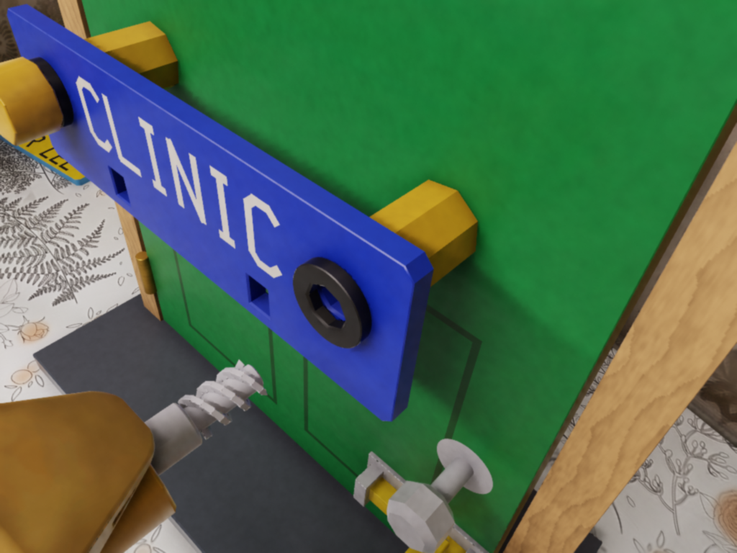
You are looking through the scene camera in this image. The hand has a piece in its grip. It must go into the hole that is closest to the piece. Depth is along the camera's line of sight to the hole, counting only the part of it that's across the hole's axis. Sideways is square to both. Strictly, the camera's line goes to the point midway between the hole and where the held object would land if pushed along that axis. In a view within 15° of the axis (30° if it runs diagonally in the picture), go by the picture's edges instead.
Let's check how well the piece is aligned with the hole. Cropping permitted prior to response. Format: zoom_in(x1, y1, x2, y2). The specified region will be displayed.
zoom_in(130, 210, 420, 500)
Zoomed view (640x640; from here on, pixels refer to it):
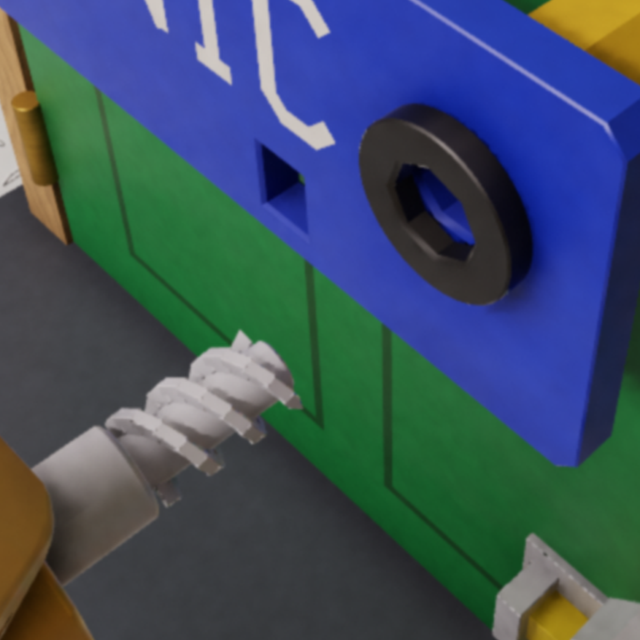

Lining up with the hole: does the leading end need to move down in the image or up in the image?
up

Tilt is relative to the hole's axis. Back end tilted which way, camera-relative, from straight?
Away from the camera.
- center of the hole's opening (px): (430, 215)
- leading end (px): (277, 364)
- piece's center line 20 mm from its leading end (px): (102, 488)
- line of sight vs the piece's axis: 75°
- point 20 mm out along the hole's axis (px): (290, 315)
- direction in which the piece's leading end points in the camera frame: [0.72, -0.49, 0.48]
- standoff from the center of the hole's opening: 0.0242 m
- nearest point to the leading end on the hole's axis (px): (258, 338)
